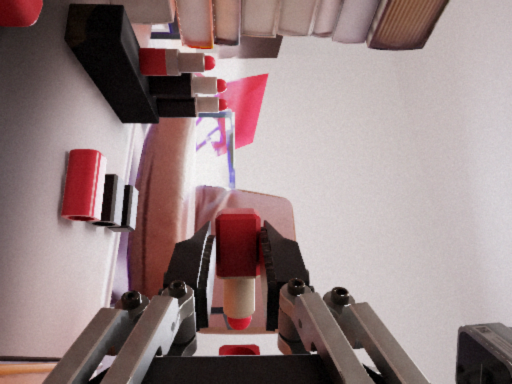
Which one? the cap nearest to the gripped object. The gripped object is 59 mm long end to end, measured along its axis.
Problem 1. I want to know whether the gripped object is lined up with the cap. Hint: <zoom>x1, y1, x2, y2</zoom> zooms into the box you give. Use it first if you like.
<zoom>150, 214, 320, 384</zoom>
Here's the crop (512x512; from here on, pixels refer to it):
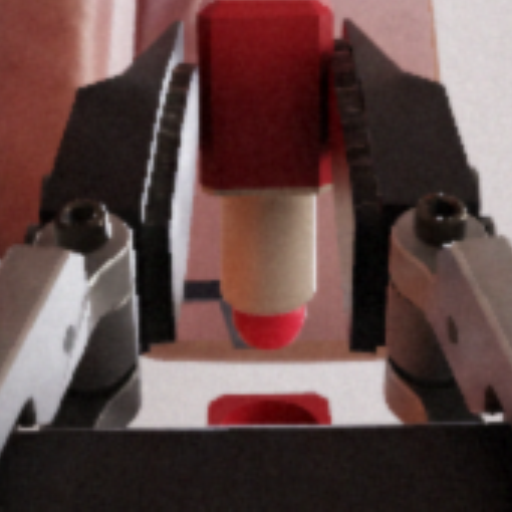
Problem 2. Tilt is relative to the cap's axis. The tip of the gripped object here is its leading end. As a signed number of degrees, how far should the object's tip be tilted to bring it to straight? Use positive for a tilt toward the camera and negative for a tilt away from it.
-2°
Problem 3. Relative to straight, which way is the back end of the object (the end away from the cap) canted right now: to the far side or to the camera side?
Far side
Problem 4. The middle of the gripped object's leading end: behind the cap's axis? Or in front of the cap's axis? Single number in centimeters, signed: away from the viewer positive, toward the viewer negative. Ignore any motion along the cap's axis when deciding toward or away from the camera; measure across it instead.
0.44
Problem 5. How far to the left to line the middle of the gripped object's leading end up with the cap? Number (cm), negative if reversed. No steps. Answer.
0.01
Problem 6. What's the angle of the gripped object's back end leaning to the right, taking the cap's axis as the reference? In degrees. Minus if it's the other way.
0
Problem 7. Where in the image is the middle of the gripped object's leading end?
(269, 344)
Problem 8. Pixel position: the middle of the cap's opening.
(269, 430)
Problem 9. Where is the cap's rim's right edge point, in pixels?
(320, 429)
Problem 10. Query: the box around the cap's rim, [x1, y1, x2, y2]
[217, 400, 319, 464]
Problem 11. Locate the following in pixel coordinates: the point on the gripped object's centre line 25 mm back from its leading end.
(267, 198)
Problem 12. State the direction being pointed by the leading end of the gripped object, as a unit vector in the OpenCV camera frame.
[0.00, 0.99, 0.13]
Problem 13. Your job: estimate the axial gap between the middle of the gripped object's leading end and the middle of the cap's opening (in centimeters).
1.27
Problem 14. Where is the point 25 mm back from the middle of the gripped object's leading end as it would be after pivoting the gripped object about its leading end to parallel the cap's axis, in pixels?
(268, 200)
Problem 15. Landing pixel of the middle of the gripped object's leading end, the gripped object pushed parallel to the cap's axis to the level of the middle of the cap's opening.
(269, 414)
